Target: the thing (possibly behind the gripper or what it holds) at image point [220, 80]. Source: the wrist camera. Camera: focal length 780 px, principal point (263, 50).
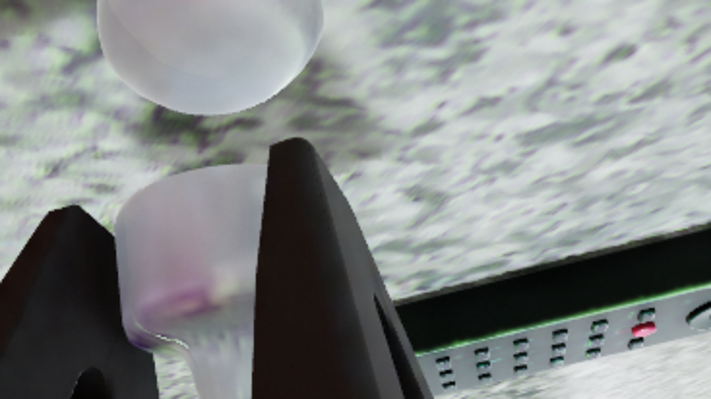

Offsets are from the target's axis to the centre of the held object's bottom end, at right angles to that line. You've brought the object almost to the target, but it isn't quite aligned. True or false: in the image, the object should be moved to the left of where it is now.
False
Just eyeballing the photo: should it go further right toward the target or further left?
It should go further right.
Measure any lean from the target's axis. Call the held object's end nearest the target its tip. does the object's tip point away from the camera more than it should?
no
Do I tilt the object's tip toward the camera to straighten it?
No.
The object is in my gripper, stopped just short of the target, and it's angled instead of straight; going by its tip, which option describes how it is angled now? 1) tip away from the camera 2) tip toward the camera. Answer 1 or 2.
2
